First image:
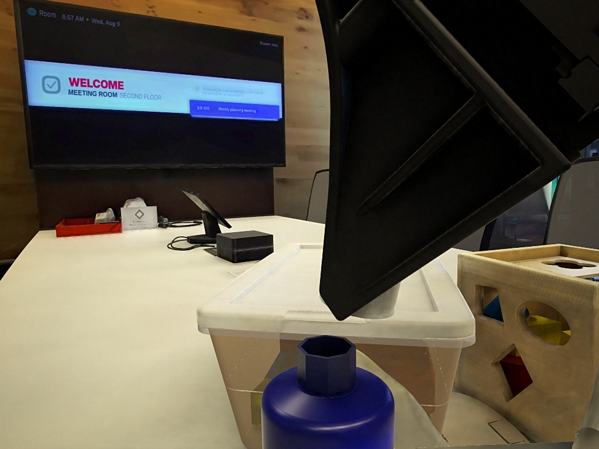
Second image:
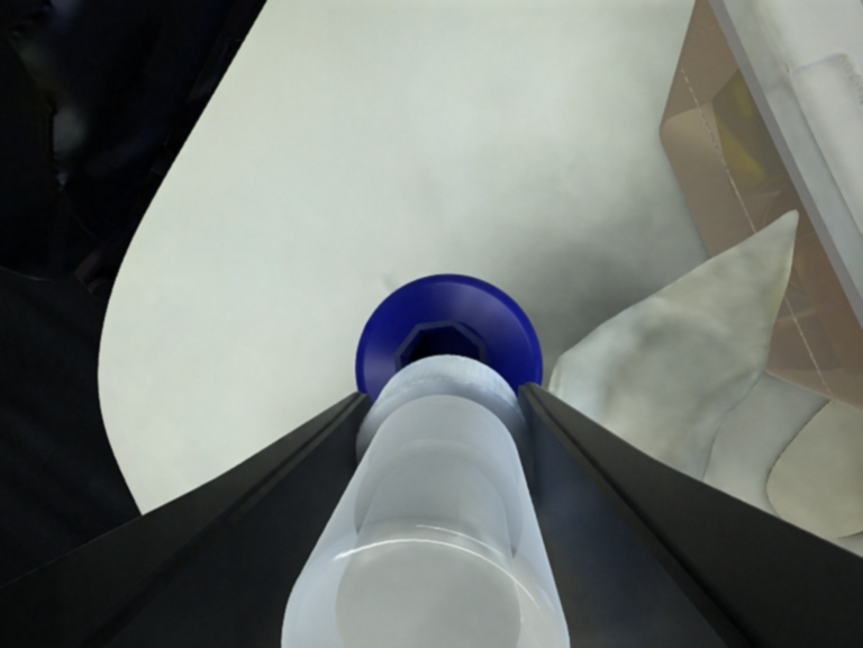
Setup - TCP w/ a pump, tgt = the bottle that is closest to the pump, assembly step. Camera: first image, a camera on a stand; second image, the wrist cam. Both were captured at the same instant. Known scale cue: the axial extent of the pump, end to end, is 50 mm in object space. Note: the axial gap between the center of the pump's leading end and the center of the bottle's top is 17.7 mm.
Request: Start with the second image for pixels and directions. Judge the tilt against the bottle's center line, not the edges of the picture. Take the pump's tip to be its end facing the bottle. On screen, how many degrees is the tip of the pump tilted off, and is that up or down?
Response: 11°, up
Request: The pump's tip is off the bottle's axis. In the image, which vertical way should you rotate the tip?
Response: Down
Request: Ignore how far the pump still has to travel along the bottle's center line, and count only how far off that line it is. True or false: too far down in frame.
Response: True
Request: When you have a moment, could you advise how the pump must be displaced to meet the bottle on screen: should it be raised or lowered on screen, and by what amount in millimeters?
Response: Raised, 11 mm
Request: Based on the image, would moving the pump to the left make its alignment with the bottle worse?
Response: No
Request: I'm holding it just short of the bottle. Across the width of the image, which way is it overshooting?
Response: To the right.
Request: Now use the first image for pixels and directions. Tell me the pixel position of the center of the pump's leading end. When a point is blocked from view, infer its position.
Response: [356, 302]
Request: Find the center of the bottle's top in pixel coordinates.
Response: [326, 346]
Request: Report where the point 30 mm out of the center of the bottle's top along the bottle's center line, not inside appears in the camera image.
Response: [325, 268]
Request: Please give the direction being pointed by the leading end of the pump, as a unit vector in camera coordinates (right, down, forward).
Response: [-0.16, 0.97, 0.18]
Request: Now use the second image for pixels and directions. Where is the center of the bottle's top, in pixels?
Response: [441, 367]
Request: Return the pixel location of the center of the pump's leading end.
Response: [447, 429]
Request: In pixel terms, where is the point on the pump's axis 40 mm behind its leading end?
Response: [431, 572]
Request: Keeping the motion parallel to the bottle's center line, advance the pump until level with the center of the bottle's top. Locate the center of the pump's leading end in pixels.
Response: [452, 418]
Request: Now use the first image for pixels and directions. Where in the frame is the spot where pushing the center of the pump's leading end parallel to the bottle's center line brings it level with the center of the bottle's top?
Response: [356, 349]
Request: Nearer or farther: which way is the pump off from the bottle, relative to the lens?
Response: Nearer
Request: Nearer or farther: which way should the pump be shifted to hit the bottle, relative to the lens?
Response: Farther
